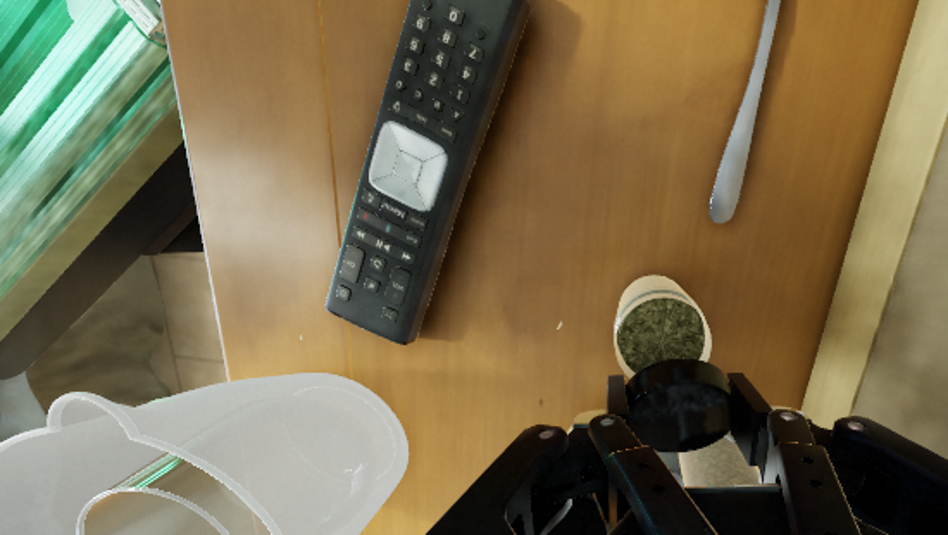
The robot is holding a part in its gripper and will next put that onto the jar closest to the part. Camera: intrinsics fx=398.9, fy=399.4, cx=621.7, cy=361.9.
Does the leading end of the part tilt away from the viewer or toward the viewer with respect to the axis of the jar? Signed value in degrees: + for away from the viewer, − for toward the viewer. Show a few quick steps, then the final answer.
If it were straight, the part would be seen about 23° from end-on
It's seen about 50° from end-on
Its back end leans 50 - 23 = 27° away from the viewer, so its leading end points toward the viewer
Answer: -27
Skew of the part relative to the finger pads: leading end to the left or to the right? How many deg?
1 deg right
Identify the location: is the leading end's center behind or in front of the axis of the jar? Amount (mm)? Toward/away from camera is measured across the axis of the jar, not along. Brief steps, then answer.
Leading end at (676, 397), jar at (661, 341)
Gap along the axis ≈ 12.0 mm
Pushed straight on, it lands at (673, 387)
Its miss has a component of 47.3 px away from the viewer
Scale that way ≈ 2.19 px/mm
Offset = 47.3 / 2.19 = 21.6 mm
Answer: 21.6 mm behind
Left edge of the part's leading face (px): (623, 407)
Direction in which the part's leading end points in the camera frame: [-0.02, -0.70, 0.72]
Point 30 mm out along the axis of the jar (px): (667, 361)
